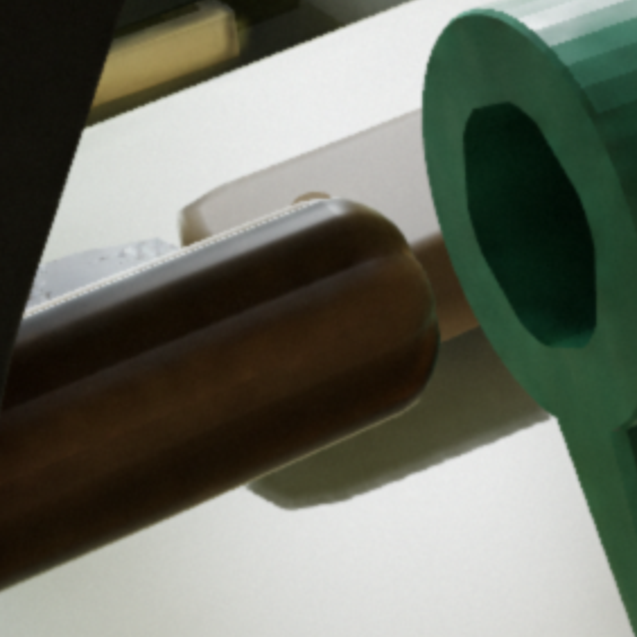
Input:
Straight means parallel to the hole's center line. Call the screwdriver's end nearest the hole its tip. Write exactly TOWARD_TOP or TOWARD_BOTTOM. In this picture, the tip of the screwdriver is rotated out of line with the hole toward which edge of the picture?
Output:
TOWARD_TOP
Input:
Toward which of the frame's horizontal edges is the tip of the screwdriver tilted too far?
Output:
Toward the top edge
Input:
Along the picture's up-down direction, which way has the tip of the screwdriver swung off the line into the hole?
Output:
Upward
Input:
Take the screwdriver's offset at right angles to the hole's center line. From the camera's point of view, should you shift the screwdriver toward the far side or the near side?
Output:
The near side
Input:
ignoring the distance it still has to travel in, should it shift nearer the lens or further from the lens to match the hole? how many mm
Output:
nearer the lens, 4 mm
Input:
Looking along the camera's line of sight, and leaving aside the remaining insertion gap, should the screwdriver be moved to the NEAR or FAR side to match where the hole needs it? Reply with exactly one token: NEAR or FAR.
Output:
NEAR
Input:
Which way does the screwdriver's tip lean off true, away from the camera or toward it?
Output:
Toward
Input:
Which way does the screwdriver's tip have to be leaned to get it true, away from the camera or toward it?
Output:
Away
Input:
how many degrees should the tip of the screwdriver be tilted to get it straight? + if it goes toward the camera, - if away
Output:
-3.1°
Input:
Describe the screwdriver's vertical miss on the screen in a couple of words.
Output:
Too far down
